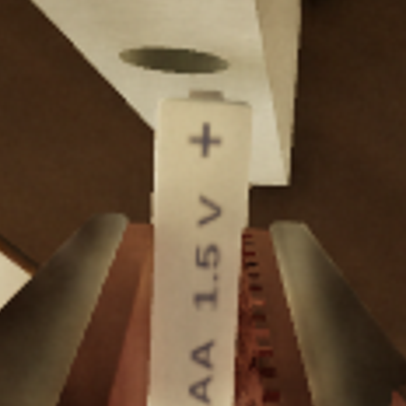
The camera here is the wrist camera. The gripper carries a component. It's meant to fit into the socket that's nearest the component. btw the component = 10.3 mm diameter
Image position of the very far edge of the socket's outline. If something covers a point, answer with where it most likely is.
(174,73)
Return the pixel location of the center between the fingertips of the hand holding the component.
(194,314)
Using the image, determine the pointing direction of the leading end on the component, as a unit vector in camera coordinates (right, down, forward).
[0.06, -0.98, -0.20]
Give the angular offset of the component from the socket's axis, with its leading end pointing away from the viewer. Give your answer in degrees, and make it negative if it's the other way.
-8
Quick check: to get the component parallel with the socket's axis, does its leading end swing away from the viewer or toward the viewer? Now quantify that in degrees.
8° away
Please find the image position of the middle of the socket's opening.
(174,61)
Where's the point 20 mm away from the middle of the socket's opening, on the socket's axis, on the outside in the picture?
(162,246)
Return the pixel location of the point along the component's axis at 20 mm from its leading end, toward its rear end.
(196,275)
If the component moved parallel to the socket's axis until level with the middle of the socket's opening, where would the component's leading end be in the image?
(208,62)
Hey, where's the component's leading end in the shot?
(206,90)
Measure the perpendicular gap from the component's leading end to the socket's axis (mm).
4
